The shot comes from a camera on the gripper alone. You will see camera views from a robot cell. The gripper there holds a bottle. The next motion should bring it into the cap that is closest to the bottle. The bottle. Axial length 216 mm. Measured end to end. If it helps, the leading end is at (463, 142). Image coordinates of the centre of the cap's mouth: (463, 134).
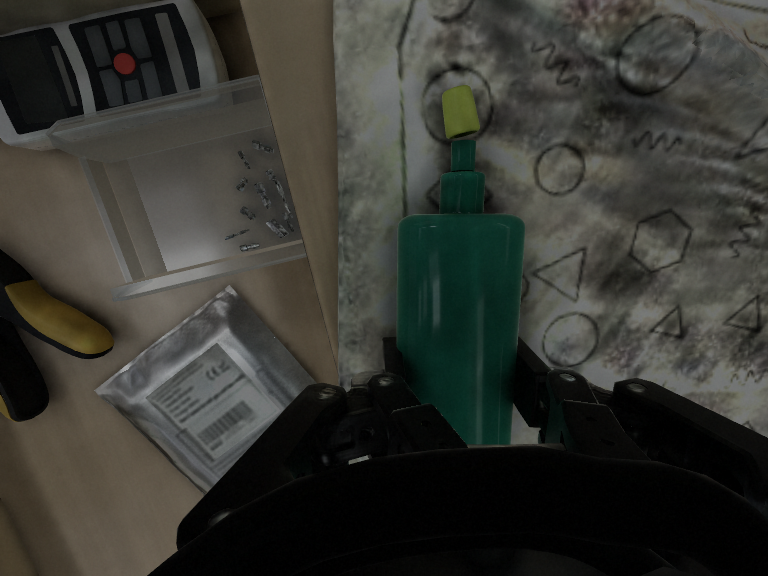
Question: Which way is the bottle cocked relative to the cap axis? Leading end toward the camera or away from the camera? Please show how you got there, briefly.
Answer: If it were straight, the bottle would be seen about 84° from end-on
It's seen about 80° from end-on
Its rear end leans 84 - 80 = 4° toward the camera, so its leading end points away from the camera
Final answer: away

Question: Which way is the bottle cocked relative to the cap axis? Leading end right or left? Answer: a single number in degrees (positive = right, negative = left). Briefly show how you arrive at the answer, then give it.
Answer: Leading end at (463, 142)
50 mm back along its center line: (458, 279)
If it were straight, that would be at (485, 276)
The difference has a component of 26.8 px left
At about 2.67 px/mm, that's 26.8 / 2.67 = 10.0 mm
Its rear end leans asin(10.0 / 50) = 12° that way, so its leading end points right
Final answer: 12
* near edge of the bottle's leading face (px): (463, 139)
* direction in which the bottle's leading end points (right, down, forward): [0.00, -0.98, -0.19]
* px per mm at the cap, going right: 3.0
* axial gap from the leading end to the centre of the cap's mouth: 2.2 mm
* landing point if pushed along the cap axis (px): (462, 135)
